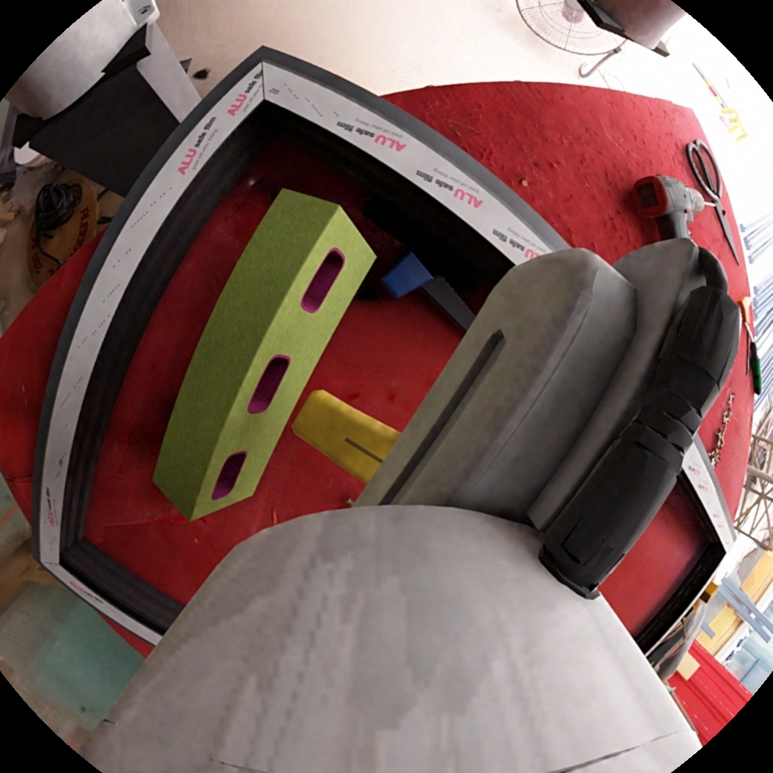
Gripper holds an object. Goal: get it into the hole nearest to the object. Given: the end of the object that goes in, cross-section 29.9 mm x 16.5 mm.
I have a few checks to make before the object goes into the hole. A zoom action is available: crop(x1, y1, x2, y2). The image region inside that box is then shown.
crop(200, 300, 380, 480)
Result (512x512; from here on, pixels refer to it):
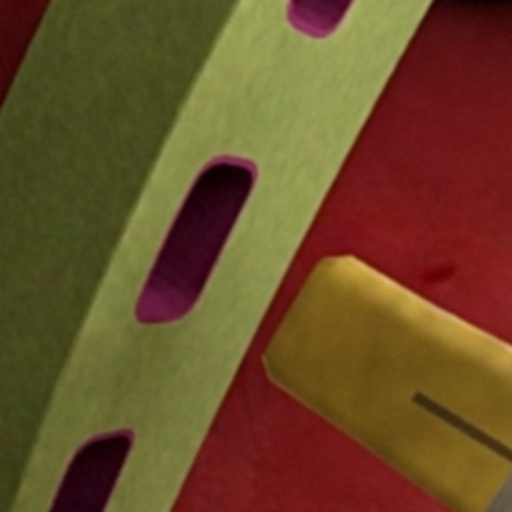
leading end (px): (296, 308)
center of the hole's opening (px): (196, 241)
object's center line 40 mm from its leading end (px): (478, 424)
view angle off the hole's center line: 60.1 degrees
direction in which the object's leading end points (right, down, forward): [-0.85, -0.53, 0.02]
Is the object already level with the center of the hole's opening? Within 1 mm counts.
no
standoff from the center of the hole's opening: 24.2 mm
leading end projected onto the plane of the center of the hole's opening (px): (203, 243)
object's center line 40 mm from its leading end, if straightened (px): (473, 425)
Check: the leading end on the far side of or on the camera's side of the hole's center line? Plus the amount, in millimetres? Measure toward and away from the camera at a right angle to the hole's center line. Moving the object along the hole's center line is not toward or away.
far side, 2.6 mm
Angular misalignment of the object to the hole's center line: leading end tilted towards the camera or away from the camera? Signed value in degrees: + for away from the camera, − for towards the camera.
-11.8
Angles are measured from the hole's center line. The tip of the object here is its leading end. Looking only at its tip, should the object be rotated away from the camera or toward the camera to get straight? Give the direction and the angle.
Away from the camera, 11.8°
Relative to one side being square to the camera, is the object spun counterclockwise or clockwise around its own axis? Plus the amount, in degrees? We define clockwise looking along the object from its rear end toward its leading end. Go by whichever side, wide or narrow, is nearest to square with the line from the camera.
counterclockwise, 11.4 degrees
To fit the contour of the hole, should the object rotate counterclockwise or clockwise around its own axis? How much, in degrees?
counterclockwise, 5.5 degrees
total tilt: 11.8 degrees
